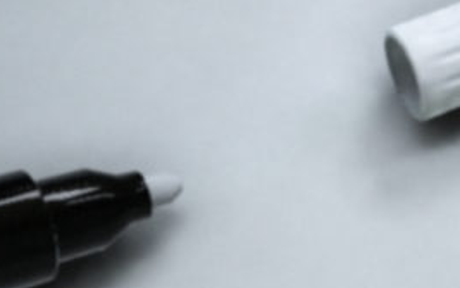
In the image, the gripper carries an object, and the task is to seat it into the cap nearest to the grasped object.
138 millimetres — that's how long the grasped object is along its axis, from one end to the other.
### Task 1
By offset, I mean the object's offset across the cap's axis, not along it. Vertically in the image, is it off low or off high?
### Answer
Low

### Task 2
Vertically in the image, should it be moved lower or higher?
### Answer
Higher

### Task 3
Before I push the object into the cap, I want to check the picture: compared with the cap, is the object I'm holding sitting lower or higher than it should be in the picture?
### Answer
lower

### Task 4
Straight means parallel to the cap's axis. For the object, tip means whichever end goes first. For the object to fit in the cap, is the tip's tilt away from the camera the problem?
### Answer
Yes

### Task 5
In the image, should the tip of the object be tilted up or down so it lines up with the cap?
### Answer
up

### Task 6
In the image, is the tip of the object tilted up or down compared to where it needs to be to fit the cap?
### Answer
down
